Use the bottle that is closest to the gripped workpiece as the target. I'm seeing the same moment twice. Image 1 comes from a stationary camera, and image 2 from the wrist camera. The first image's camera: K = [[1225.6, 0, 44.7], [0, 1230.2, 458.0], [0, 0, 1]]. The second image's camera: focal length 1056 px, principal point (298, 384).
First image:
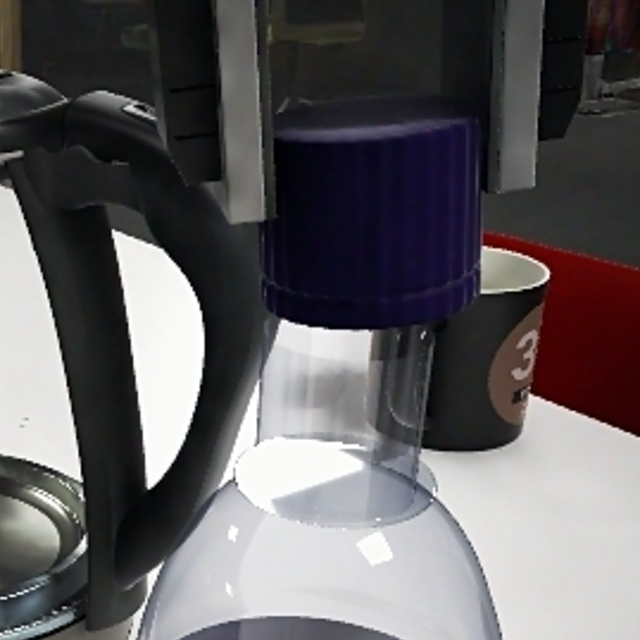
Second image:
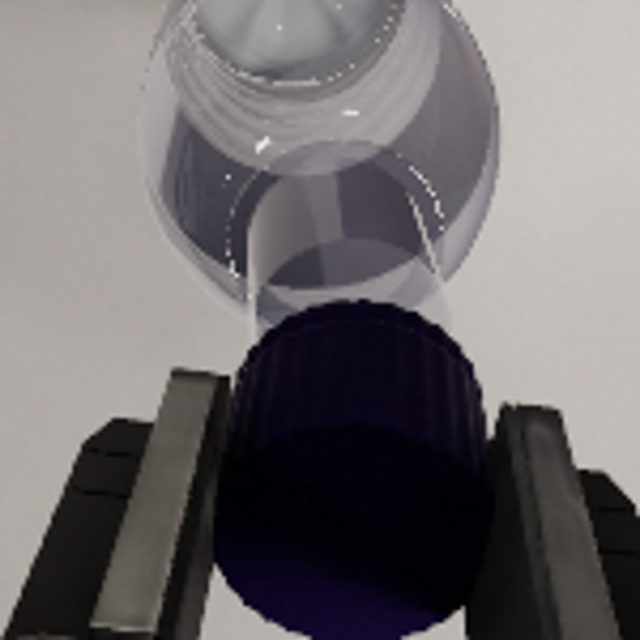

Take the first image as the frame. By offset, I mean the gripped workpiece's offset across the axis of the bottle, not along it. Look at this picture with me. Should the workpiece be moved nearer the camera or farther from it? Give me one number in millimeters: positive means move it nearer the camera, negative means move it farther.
-5.6 mm

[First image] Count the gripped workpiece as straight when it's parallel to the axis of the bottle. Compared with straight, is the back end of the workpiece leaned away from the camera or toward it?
Toward the camera

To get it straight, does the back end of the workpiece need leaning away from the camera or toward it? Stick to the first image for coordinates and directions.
Away from the camera

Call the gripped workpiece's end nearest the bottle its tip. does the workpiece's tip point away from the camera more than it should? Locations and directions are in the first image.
yes

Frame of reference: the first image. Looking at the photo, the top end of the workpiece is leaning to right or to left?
left

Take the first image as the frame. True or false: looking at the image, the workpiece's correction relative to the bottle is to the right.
False

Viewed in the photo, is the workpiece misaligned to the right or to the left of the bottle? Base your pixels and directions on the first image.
Right

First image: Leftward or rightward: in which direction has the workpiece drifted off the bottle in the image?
Rightward
